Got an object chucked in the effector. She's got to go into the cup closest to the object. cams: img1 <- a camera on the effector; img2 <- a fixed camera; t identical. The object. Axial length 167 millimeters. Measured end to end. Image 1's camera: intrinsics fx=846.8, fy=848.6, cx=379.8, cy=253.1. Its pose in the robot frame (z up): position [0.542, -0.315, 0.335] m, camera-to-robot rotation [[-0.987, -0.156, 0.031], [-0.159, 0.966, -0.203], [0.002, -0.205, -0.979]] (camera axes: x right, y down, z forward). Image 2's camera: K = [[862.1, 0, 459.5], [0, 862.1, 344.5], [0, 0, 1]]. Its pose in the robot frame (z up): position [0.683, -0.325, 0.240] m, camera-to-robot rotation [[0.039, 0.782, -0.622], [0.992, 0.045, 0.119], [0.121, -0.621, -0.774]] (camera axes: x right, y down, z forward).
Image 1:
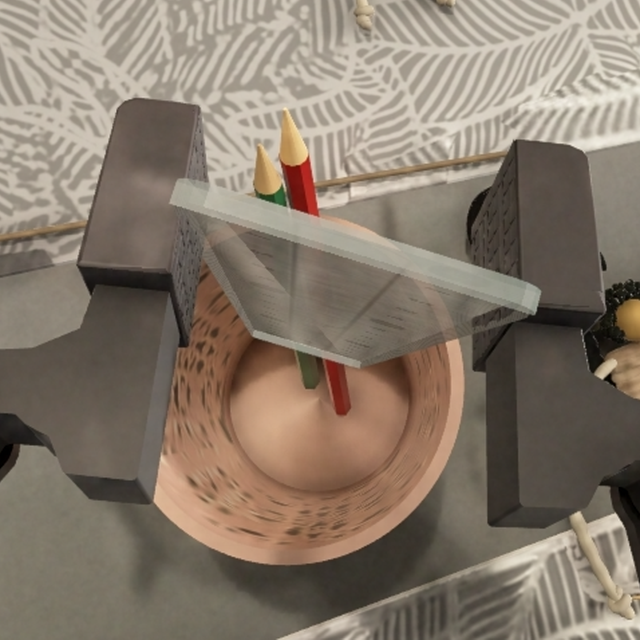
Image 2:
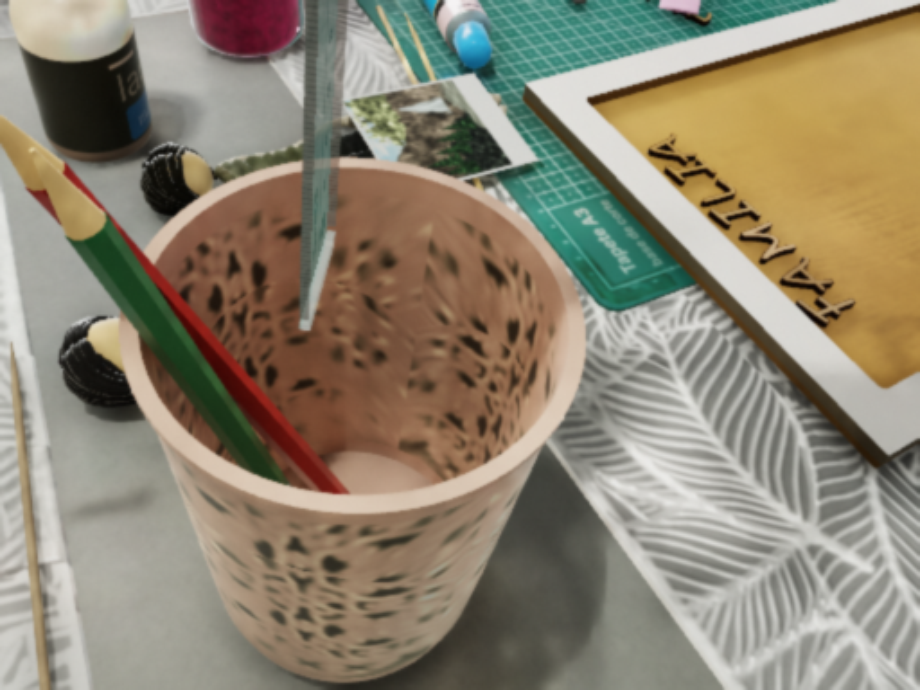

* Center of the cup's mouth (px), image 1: [290, 381]
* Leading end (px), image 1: [306, 349]
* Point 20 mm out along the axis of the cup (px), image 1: [281, 376]
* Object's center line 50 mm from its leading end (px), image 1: [312, 338]
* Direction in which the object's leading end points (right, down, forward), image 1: [-0.11, 0.16, 0.98]
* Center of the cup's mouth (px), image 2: [361, 306]
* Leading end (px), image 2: [318, 286]
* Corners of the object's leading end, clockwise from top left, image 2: [326, 242], [334, 243], [308, 335], [299, 334]
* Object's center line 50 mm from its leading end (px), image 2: [327, 54]
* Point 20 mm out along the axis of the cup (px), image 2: [364, 235]
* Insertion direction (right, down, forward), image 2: [-0.12, 0.62, 0.77]
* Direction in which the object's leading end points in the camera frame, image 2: [-0.14, 0.70, 0.70]
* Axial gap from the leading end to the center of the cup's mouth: 2.1 mm
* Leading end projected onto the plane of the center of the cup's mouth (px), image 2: [318, 293]
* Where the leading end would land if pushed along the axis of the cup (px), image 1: [307, 350]

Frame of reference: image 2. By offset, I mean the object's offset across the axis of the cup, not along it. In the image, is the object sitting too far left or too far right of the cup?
Left

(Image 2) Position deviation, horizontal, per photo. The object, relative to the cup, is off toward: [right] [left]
Left

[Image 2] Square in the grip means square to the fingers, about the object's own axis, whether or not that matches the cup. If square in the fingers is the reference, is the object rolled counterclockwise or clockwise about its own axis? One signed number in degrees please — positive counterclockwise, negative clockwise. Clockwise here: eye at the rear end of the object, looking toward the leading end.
-11.7

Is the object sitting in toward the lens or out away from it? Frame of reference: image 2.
out

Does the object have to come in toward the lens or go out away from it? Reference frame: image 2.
in

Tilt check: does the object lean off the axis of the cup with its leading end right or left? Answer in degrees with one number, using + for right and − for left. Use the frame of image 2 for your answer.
-1.8

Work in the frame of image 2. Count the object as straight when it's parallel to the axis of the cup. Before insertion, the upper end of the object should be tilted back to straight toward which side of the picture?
Left

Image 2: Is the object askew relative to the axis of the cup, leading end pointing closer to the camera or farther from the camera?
Closer

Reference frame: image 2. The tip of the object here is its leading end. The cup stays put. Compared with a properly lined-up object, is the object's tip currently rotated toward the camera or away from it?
The tip is rotated 6.4° toward the camera.
